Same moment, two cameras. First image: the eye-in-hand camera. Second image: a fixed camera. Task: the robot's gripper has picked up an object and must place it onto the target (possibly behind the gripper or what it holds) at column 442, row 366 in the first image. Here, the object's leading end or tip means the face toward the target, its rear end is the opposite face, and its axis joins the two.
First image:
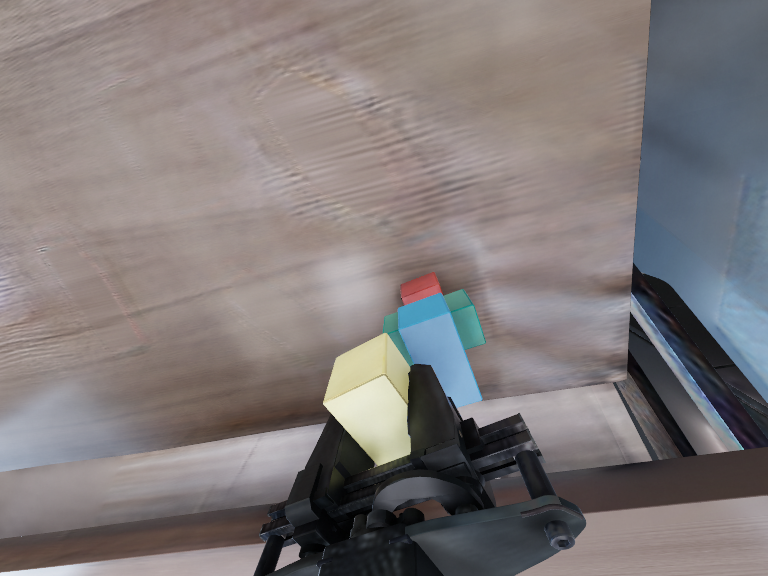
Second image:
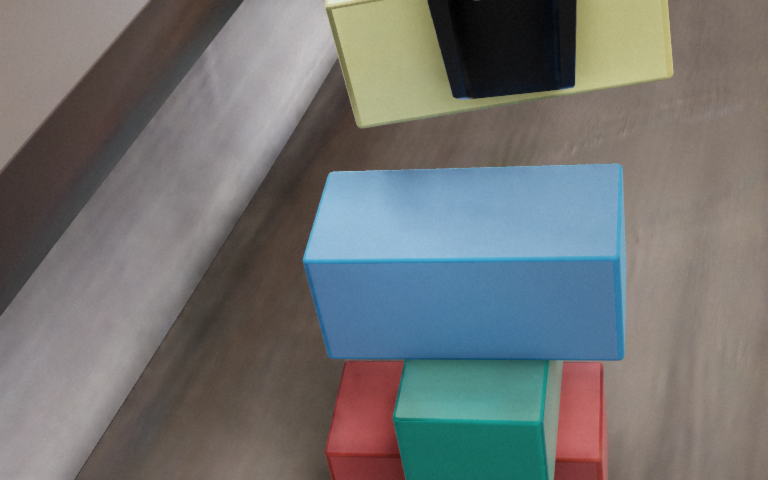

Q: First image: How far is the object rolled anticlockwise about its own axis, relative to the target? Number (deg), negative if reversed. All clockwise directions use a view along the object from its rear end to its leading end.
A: +8.0
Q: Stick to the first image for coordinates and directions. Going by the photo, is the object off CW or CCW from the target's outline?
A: It's off 8.0° CCW.
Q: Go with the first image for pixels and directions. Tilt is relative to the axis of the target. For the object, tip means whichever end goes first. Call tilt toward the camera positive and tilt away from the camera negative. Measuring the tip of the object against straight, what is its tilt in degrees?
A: +2.7°
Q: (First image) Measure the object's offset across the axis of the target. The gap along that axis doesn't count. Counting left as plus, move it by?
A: -27 mm
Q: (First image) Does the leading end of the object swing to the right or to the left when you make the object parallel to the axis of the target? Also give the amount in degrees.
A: right, 1.4°
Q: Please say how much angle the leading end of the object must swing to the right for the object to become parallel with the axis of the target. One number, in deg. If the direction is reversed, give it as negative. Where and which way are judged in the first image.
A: +1.4
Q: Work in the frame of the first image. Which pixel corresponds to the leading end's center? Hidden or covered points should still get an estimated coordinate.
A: [393, 389]
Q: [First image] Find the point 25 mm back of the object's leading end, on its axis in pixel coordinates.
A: [394, 432]
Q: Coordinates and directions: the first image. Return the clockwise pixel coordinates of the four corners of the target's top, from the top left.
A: [397, 329], [450, 310], [484, 401], [435, 414]
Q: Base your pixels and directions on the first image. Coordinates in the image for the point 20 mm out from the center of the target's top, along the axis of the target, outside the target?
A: [448, 392]
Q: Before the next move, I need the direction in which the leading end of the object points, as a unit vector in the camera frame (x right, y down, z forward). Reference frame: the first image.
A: [0.01, -0.39, 0.92]
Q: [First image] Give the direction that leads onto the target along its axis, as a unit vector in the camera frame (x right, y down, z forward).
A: [0.05, -0.34, 0.94]
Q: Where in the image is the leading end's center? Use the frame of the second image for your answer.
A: [508, 66]
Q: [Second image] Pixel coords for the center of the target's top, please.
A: [464, 210]
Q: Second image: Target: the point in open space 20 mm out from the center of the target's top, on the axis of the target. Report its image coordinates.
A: [452, 127]
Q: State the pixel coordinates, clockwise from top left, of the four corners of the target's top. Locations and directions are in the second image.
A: [327, 169], [624, 161], [622, 259], [298, 262]
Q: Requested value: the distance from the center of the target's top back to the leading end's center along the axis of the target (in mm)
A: 16 mm
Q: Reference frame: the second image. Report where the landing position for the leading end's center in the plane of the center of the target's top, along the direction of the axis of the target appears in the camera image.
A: [515, 131]
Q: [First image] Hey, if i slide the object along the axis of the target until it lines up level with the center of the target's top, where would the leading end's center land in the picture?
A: [393, 369]
